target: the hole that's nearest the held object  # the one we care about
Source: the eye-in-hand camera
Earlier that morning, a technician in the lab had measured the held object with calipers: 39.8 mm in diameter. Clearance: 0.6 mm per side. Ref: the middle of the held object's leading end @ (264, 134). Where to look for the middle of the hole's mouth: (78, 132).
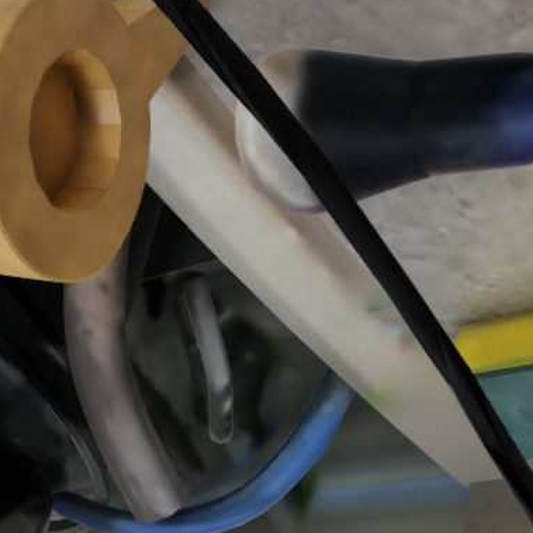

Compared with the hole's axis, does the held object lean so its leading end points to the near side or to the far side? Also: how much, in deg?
4° to the far side

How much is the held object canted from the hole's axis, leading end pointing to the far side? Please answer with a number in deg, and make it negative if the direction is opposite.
+4

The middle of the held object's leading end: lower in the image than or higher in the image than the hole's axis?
Higher

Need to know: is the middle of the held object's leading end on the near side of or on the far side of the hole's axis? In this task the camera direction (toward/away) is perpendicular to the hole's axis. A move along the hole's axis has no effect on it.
Far side

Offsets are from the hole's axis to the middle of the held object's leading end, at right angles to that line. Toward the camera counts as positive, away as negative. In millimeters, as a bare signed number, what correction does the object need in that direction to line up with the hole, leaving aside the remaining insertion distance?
12

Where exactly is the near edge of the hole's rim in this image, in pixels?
(28, 130)

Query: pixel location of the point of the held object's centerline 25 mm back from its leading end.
(360, 125)

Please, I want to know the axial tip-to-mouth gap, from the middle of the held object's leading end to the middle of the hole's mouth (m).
0.046

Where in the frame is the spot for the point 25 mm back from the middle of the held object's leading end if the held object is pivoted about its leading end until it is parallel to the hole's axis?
(363, 137)
